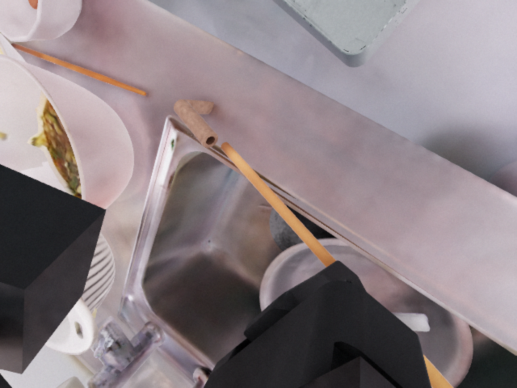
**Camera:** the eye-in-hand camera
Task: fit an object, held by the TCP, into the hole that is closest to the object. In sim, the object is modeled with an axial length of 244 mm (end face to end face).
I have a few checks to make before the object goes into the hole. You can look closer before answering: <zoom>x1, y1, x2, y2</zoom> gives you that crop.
<zoom>180, 100, 280, 200</zoom>
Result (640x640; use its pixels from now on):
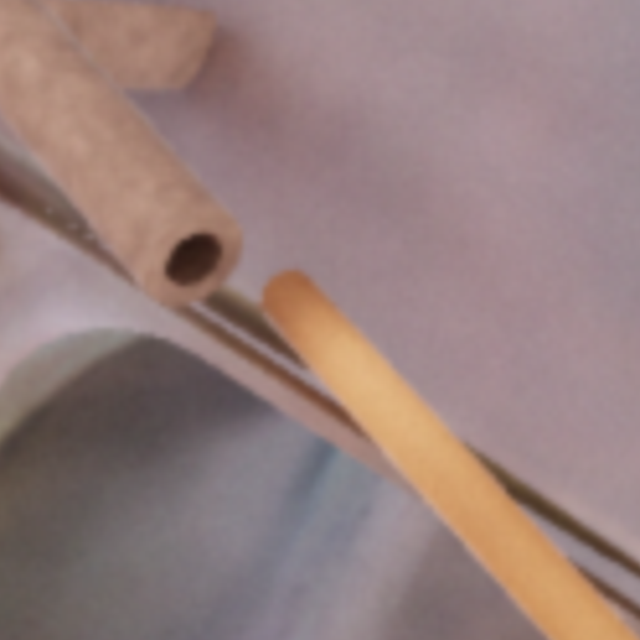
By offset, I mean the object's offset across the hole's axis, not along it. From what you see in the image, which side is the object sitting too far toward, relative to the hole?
The right
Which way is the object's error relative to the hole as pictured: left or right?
Right
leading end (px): (279, 288)
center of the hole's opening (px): (194, 259)
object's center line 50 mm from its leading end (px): (541, 580)
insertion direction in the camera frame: [-0.60, -0.70, 0.39]
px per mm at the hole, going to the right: 8.3
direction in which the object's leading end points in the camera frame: [-0.61, -0.69, 0.38]
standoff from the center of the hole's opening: 1.02 cm
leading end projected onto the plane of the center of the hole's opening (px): (233, 236)
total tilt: 0.6°
